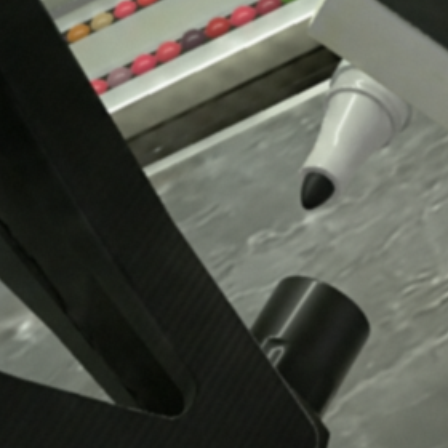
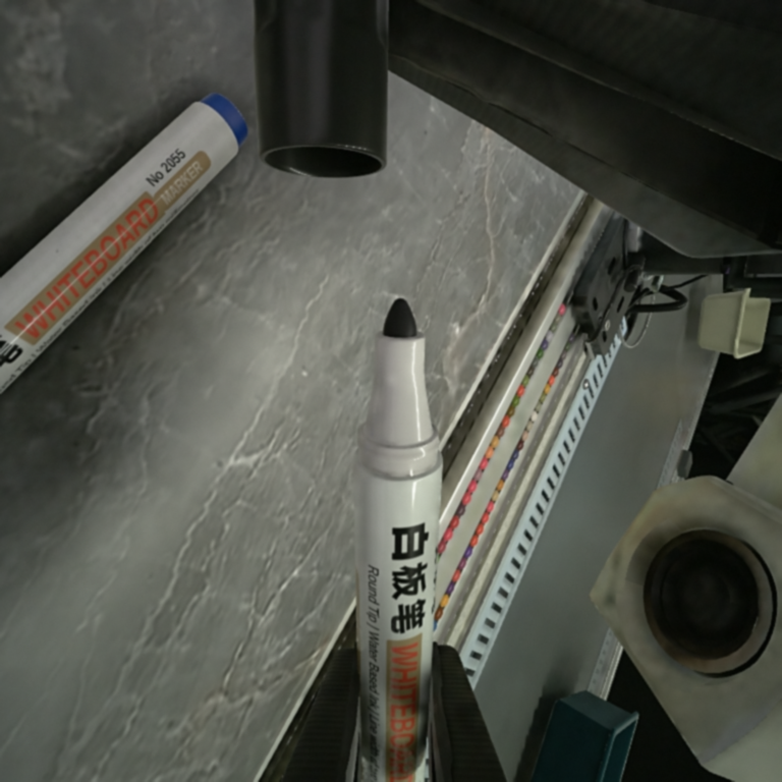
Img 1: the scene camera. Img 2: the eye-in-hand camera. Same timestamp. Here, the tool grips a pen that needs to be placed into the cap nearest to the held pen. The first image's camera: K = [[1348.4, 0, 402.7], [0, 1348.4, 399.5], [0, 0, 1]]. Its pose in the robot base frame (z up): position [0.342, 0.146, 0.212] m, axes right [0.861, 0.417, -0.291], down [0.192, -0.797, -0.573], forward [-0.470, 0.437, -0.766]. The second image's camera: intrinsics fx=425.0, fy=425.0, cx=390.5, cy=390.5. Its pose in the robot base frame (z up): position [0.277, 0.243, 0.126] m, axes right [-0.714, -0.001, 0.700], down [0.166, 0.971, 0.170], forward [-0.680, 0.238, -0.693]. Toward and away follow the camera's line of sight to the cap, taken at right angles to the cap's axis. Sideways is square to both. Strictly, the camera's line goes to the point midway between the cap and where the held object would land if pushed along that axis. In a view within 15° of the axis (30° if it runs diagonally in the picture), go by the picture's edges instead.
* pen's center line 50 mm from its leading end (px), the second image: x=395, y=589
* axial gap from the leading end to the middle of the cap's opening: 14.8 mm
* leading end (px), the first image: x=305, y=207
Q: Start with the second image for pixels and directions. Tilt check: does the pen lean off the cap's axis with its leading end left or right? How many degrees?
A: left, 1°
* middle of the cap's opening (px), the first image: x=323, y=310
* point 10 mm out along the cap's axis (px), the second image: x=326, y=257
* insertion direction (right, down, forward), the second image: [0.02, -0.97, -0.25]
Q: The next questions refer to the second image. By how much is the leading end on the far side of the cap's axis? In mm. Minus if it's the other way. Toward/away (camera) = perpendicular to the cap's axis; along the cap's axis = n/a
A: 4.6
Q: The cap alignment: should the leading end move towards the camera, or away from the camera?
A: towards
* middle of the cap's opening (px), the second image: x=324, y=163
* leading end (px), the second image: x=400, y=298
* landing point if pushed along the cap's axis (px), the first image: x=256, y=286
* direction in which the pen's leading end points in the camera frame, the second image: [0.01, -0.94, -0.35]
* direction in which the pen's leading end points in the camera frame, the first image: [-0.37, 0.75, -0.54]
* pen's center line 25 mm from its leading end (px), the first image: x=374, y=95
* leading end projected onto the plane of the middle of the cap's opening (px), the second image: x=403, y=176
